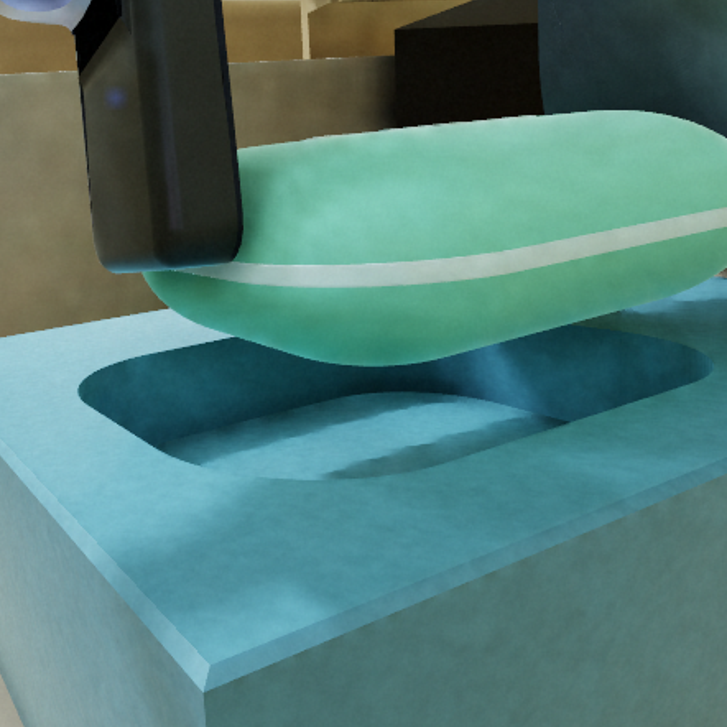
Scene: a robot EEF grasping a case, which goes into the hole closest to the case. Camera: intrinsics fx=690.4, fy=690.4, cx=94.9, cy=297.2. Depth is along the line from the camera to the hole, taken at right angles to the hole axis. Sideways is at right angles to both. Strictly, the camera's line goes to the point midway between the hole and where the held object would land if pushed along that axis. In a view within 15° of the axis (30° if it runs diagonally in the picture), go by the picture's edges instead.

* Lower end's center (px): (421, 317)
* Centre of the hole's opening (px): (365, 365)
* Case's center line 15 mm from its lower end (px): (419, 186)
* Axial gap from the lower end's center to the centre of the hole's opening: 4.4 mm
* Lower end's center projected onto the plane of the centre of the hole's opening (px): (422, 354)
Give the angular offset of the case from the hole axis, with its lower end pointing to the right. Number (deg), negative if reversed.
-1
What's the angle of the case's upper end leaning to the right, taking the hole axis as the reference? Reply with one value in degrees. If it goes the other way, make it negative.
1
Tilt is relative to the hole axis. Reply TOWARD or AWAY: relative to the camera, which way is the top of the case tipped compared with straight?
TOWARD
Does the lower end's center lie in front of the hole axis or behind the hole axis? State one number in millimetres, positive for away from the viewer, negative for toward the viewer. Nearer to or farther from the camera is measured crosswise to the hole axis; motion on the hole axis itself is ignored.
5.0
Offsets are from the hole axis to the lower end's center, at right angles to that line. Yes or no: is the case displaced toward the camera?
No
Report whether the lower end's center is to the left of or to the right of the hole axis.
Right
